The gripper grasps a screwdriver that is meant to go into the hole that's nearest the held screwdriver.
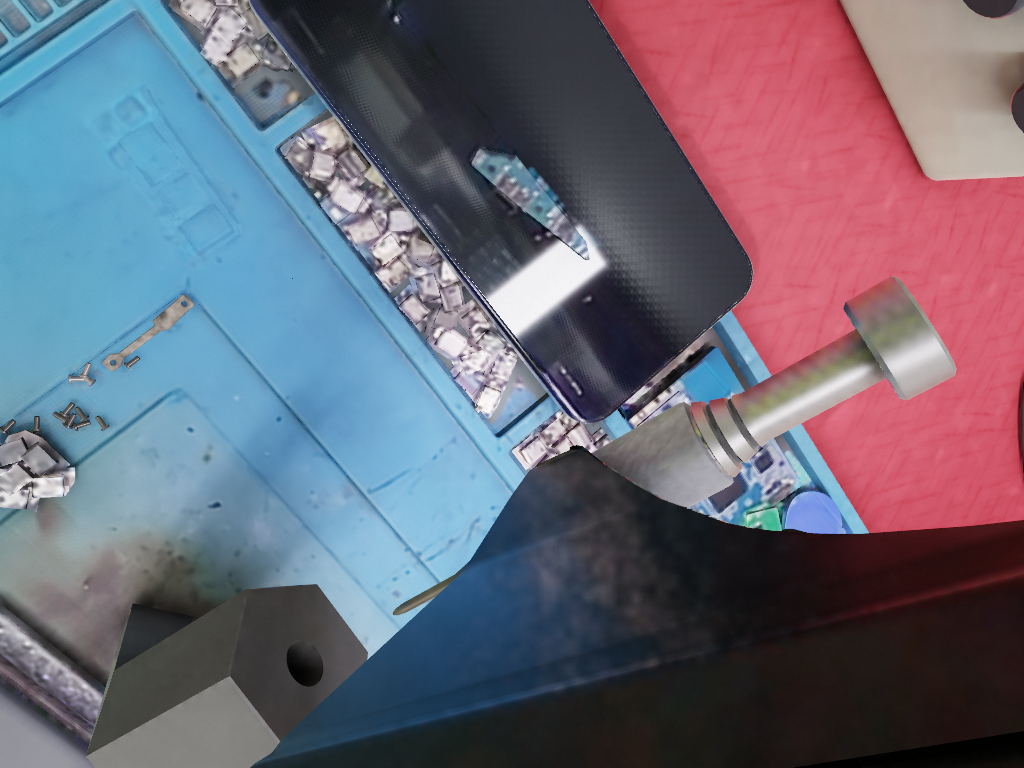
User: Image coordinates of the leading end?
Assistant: (393, 613)
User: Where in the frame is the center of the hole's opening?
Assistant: (305, 663)
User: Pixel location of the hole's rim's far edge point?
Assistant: (320, 654)
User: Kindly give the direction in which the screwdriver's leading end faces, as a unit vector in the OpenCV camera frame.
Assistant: [-0.80, 0.50, 0.33]
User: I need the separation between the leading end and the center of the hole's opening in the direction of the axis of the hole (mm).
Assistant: 30.8
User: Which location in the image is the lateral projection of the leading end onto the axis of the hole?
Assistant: (407, 607)
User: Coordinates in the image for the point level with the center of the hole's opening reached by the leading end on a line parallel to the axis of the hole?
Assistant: (289, 669)
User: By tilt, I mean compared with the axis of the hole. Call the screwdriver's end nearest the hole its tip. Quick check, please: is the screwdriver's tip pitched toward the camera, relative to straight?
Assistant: Yes
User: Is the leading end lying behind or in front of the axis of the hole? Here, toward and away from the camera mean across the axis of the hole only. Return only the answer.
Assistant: In front
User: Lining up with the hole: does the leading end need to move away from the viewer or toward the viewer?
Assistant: Away
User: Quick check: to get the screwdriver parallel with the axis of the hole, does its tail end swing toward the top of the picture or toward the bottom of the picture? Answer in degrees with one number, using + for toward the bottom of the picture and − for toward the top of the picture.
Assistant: 0.2
